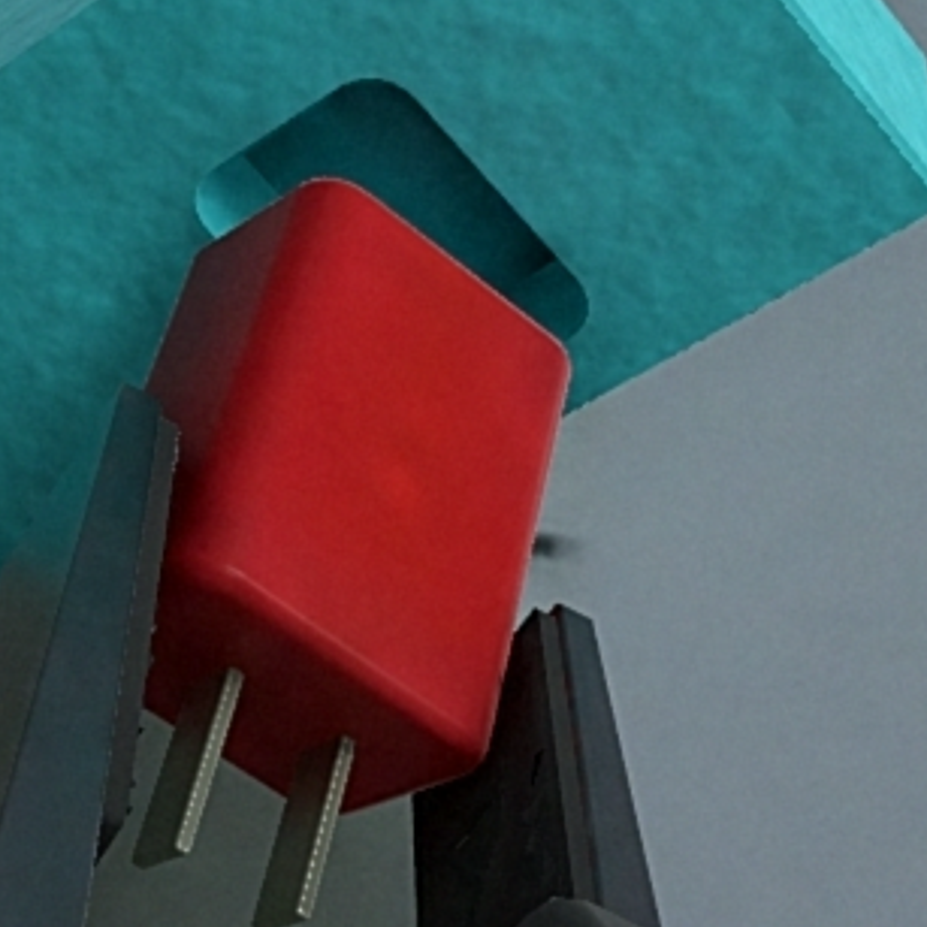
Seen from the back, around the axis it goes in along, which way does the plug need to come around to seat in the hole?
Clockwise
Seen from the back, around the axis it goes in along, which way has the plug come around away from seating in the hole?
Counterclockwise
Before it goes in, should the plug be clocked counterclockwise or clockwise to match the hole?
clockwise
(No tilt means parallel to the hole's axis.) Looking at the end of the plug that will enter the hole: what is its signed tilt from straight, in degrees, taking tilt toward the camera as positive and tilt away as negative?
15°
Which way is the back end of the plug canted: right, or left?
It's canted left.
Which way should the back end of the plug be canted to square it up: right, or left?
It should be canted right.
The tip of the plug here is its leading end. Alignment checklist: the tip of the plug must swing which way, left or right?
left
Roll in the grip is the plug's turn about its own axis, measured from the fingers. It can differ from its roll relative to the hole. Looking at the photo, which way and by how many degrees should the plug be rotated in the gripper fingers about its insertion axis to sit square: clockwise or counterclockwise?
counterclockwise, 12°
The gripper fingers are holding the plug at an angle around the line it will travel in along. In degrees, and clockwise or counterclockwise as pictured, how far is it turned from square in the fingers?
12 degrees, clockwise
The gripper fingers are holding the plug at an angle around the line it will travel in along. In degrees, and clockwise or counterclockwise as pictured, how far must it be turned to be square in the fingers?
12 degrees, counterclockwise
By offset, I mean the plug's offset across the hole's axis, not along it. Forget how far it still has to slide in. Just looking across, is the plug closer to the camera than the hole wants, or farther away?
farther away
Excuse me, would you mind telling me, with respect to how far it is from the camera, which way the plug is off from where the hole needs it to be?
Too far from the camera
